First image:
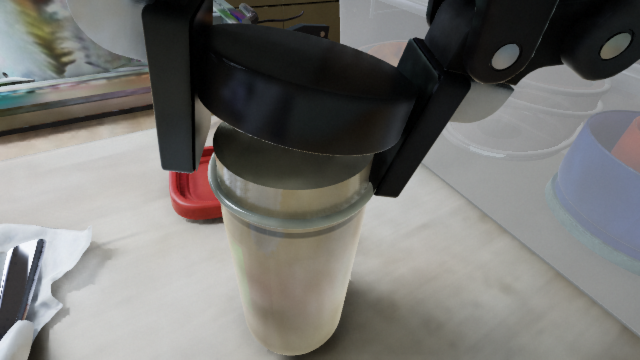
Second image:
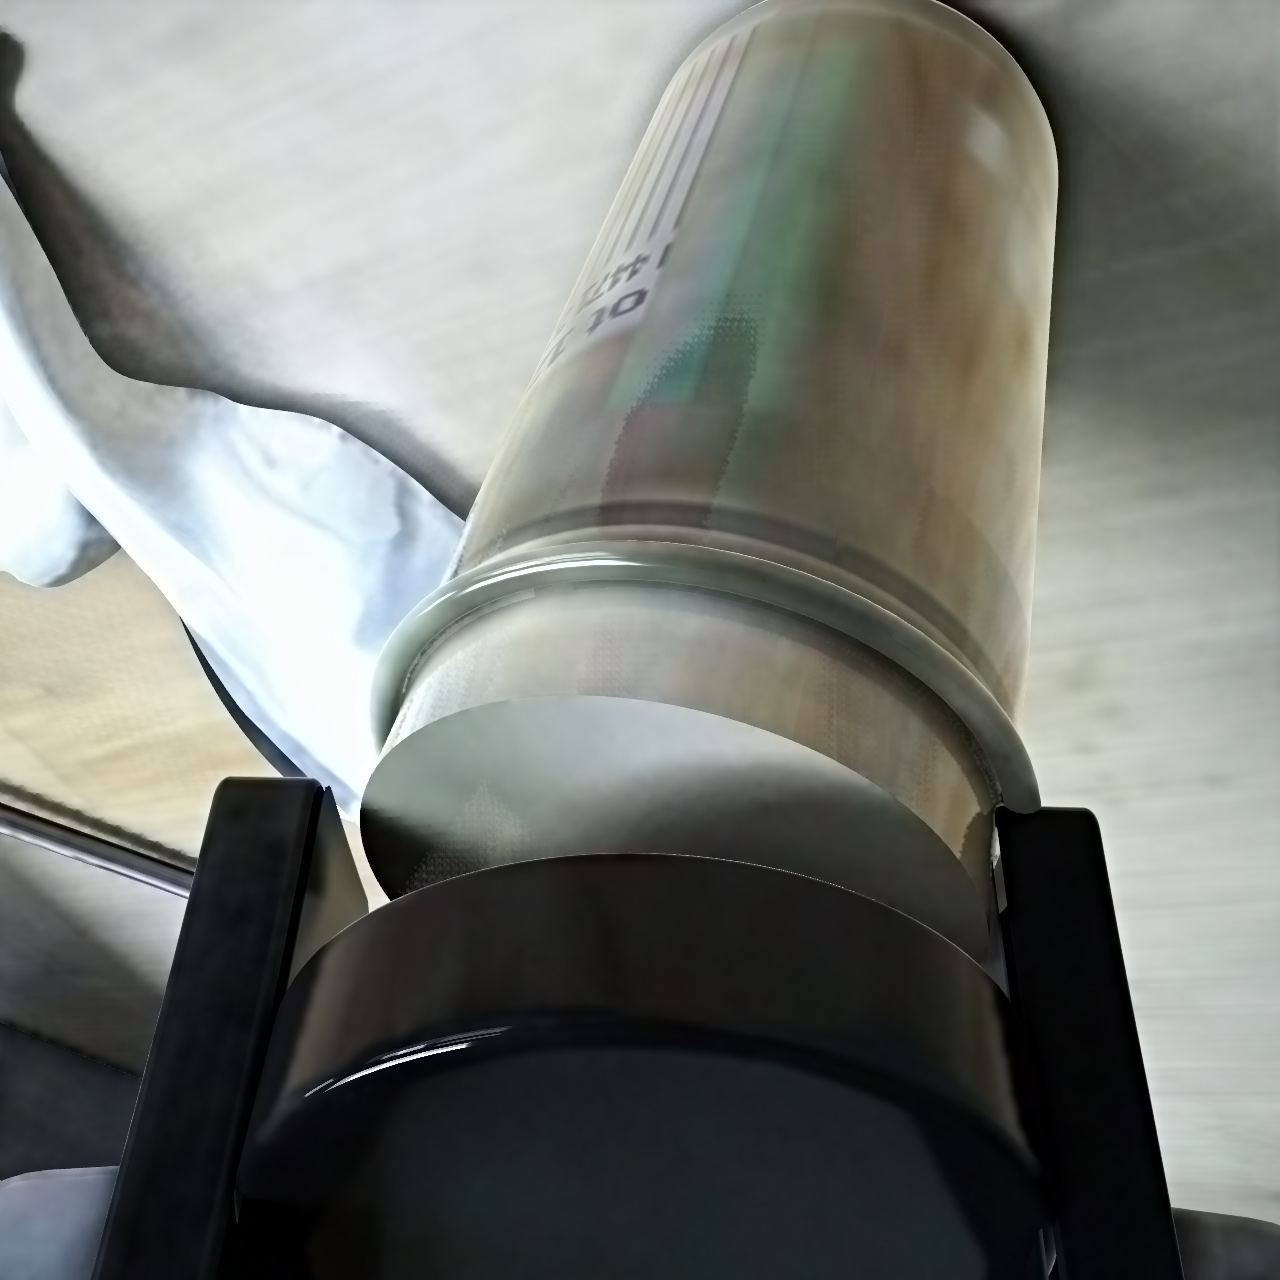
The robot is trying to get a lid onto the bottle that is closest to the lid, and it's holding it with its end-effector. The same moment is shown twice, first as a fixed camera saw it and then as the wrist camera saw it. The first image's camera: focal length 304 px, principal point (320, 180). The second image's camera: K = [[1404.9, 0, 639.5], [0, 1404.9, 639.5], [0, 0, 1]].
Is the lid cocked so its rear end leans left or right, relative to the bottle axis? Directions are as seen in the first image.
right
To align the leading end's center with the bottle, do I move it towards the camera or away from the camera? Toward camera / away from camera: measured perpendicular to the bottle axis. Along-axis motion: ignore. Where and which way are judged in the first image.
away
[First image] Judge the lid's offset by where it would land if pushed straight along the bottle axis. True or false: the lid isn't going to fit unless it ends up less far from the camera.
False
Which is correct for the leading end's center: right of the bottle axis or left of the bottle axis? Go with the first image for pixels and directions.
right
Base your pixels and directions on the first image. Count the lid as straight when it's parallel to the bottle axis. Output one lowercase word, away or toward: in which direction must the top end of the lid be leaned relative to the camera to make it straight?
toward
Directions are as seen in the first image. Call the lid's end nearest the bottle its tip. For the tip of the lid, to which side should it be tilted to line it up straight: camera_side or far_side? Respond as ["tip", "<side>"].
["tip", "far_side"]
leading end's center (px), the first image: (304, 102)
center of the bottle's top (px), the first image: (295, 135)
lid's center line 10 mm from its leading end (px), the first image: (313, 61)
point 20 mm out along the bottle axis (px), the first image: (296, 64)
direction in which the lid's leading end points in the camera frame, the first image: [-0.24, 0.80, 0.55]
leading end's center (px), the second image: (649, 1091)
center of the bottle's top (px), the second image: (662, 906)
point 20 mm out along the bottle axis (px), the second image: (592, 1182)
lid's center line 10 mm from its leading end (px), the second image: (643, 1238)
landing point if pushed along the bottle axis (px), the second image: (686, 936)
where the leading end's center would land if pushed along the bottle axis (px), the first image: (302, 142)
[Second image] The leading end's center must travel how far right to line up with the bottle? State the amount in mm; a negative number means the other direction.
-2.1
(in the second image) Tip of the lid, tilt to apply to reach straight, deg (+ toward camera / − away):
7°
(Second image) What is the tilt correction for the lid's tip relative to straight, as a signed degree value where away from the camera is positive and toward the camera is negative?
-7°
